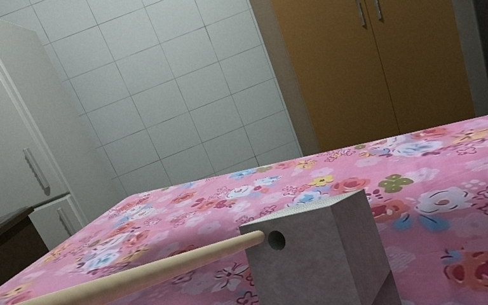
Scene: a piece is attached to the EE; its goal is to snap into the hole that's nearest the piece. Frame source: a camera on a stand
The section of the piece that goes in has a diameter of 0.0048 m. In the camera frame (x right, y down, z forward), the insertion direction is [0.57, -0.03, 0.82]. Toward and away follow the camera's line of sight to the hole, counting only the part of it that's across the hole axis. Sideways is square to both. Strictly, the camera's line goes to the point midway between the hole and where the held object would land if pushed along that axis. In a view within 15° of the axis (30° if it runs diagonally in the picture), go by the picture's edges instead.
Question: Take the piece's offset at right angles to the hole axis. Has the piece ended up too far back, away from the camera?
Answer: Yes

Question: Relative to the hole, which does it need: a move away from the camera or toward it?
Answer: toward

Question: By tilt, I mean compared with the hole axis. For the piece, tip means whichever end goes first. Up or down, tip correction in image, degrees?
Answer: Up 4°

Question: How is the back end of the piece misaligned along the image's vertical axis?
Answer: Tilted up
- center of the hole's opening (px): (276, 240)
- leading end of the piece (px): (260, 236)
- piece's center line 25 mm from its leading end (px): (216, 251)
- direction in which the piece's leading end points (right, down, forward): [0.59, 0.03, 0.81]
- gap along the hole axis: 1.6 mm
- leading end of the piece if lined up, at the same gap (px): (274, 241)
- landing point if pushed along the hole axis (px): (263, 234)
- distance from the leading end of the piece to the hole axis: 5.9 mm
